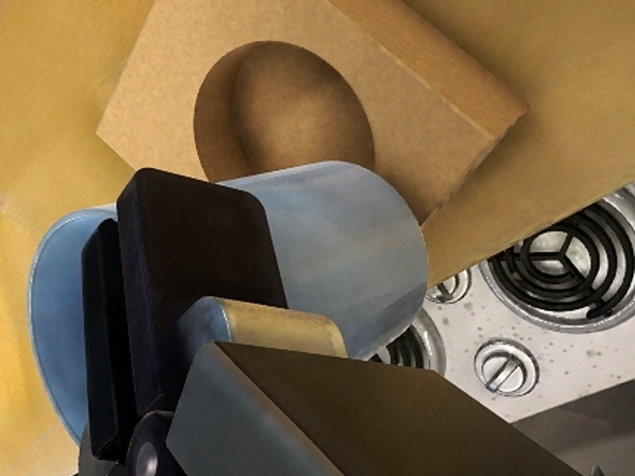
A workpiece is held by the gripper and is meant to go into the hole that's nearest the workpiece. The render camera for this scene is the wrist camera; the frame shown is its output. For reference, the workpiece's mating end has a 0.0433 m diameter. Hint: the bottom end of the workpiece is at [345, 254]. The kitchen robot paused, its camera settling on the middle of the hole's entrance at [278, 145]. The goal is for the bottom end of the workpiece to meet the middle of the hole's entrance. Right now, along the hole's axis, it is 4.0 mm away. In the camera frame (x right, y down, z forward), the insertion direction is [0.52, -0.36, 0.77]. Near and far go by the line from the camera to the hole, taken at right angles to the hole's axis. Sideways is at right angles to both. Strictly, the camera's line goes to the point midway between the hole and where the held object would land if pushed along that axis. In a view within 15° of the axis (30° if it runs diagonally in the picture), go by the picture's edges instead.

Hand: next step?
Swing the workpiece's rear end 11° down in the image, pivoting on its leading end. Shift the workpiece 28.0 mm up in the image. Then guide it straight in.
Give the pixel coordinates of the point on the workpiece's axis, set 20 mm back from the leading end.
[288, 279]
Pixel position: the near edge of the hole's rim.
[350, 85]
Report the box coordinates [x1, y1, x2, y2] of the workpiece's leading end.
[271, 160, 431, 345]
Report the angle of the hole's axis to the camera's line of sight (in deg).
36°
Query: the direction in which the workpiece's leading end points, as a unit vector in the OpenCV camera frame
[0.65, -0.21, 0.73]
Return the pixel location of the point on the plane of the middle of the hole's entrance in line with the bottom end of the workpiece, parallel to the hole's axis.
[353, 247]
